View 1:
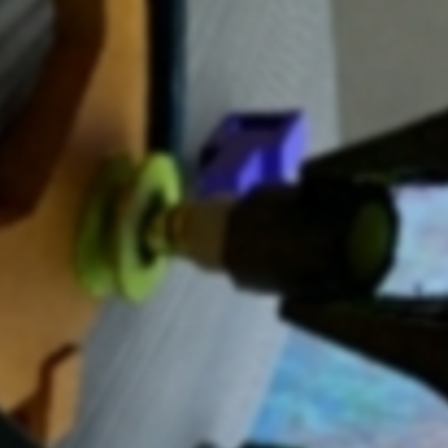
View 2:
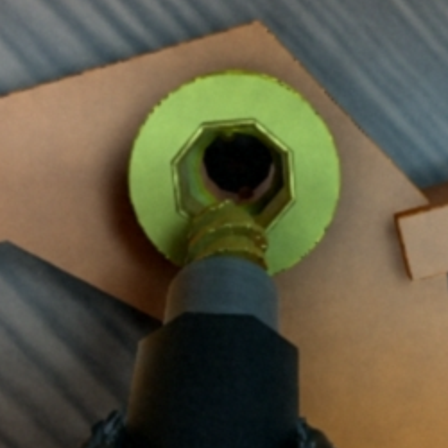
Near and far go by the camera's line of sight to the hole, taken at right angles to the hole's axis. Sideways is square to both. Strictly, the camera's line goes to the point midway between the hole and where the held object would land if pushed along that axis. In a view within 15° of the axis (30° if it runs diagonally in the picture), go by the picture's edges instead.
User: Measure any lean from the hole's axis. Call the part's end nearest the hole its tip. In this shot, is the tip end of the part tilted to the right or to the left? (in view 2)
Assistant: It's tilted to the right.
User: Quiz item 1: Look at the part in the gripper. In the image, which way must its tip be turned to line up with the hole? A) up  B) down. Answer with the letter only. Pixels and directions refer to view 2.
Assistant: B
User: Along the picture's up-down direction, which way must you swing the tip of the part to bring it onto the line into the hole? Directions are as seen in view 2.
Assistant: Downward
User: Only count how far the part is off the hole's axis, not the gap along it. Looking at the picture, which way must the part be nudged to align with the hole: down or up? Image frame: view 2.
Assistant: Up
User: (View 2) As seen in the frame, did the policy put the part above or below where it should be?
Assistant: Below
